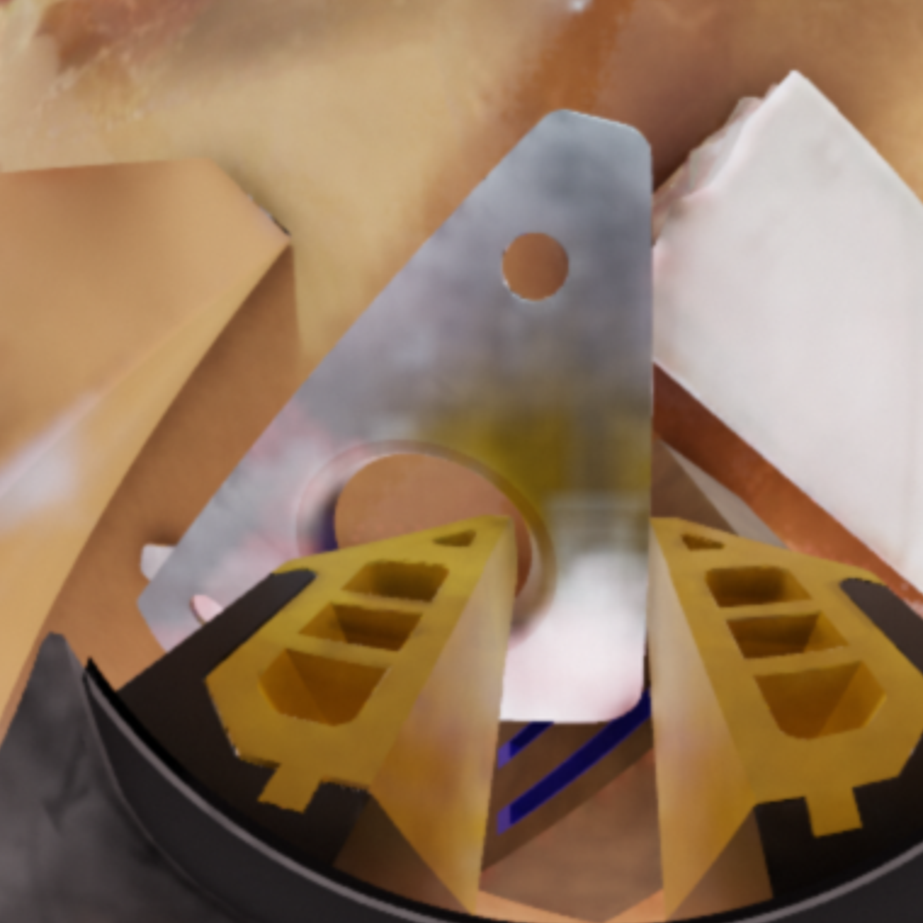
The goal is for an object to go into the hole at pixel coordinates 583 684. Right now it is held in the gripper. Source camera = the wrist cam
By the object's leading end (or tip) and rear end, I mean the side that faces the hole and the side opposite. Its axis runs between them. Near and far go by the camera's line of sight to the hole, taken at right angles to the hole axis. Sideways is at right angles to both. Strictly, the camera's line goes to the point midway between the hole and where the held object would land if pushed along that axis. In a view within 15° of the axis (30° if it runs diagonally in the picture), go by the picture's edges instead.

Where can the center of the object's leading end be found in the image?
(626, 710)

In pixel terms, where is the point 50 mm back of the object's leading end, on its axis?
(409, 552)

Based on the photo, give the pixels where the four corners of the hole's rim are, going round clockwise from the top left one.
(509, 742), (663, 594), (670, 609), (509, 759)

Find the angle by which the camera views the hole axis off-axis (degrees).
62 deg

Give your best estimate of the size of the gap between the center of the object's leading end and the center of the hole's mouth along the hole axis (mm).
2.6 mm

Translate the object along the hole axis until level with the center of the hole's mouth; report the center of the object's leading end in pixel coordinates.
(636, 715)

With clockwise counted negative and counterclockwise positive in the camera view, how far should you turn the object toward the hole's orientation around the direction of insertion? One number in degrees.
+8°

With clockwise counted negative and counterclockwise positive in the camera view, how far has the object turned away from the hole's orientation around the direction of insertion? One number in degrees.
-8°

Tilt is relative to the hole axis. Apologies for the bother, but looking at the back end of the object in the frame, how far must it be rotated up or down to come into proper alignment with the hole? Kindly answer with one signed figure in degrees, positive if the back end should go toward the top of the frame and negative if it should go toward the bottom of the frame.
-5°

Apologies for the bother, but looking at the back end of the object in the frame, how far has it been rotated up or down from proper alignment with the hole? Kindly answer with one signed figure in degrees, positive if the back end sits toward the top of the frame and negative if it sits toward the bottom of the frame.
+5°

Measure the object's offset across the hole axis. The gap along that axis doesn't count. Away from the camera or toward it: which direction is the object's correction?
Away from the camera.

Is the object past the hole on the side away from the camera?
No
